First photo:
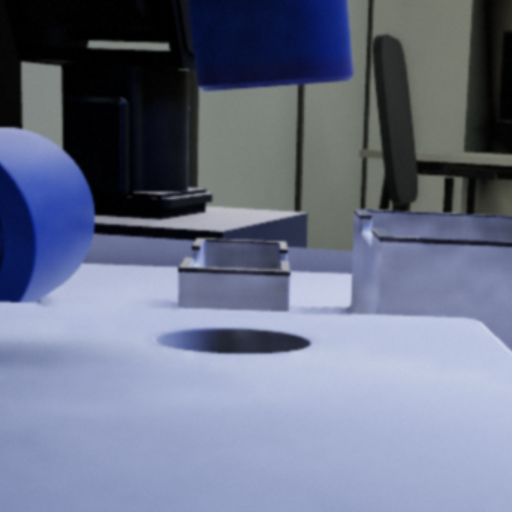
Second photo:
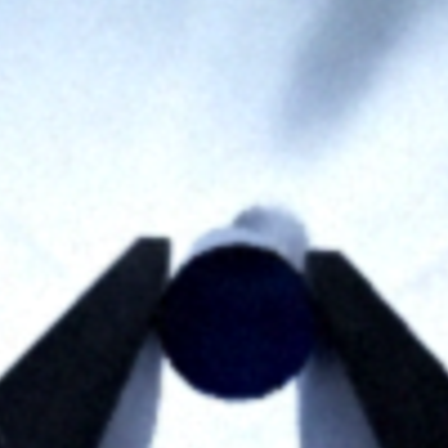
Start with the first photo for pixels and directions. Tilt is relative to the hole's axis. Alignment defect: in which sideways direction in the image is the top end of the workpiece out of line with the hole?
Left
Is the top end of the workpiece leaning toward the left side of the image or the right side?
Left side
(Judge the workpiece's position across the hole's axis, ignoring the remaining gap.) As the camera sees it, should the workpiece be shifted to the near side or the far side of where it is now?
the far side
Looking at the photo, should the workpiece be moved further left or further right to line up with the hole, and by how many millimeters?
Further left, 4.0 mm
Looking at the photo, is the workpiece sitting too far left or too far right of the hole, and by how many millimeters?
Too far right, 4.0 mm
